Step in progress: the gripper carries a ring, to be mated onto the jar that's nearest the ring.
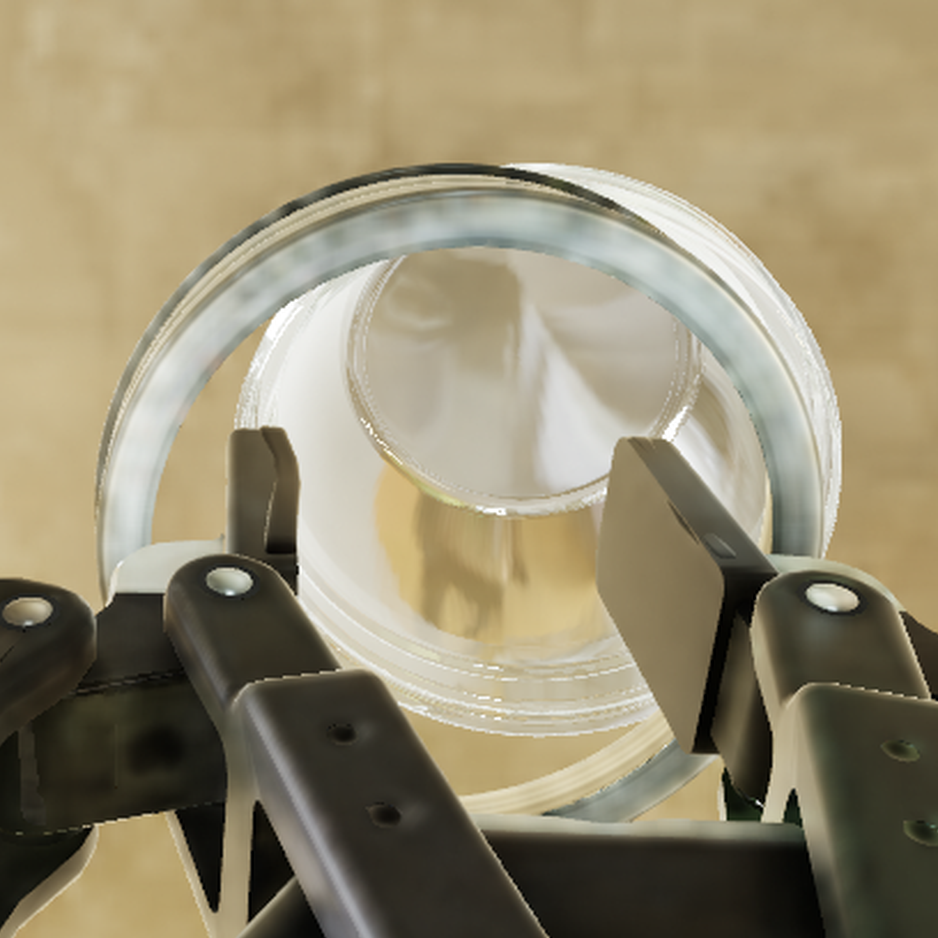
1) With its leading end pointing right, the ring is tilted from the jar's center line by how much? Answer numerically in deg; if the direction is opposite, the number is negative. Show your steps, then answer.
Leading end at [434, 506]
10 mm back along its center line: [448, 534]
If it were straight, that would be at [431, 540]
The difference has a component of 17.2 px right
At about 8.31 px/mm, that's 17.2 / 8.31 = 2.1 mm
Its tail end leans asin(2.1 / 10) = 12° that way, so its leading end points left
=> -12
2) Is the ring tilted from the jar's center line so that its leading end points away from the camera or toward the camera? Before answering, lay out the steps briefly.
Leading end at [434, 506]
10 mm back along its center line: [448, 534]
If it were straight, that would be at [431, 540]
The difference has a component of 6.1 px toward the camera
At about 7.37 px/mm, that's 6.1 / 7.37 = 0.8 mm
Its tail end leans asin(0.8 / 10) = 5° that way, so its leading end points away from the camera
=> away
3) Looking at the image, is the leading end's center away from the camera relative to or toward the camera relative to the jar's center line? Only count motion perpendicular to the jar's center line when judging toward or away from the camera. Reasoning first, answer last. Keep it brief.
Leading end at [434, 506], jar at [524, 489]
Gap along the axis ≈ 18.7 mm
Pushed straight on, it lands at [440, 452]
Its miss has a component of 34.4 px toward the camera
Scale that way ≈ 6.48 px/mm
Offset = 34.4 / 6.48 = 5.3 mm
=> toward
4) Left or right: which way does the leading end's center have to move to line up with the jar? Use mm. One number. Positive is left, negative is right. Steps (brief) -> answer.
Leading end at [434, 506], jar at [524, 489]
Gap along the axis ≈ 18.7 mm
Pushed straight on, it lands at [440, 452]
Its miss has a component of 84.8 px left
Scale that way ≈ 7.21 px/mm
Offset = 84.8 / 7.21 = 11.8 mm
=> -11.8
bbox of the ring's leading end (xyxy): [97, 163, 779, 806]
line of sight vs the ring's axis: 22°
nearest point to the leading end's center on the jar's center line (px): [527, 548]
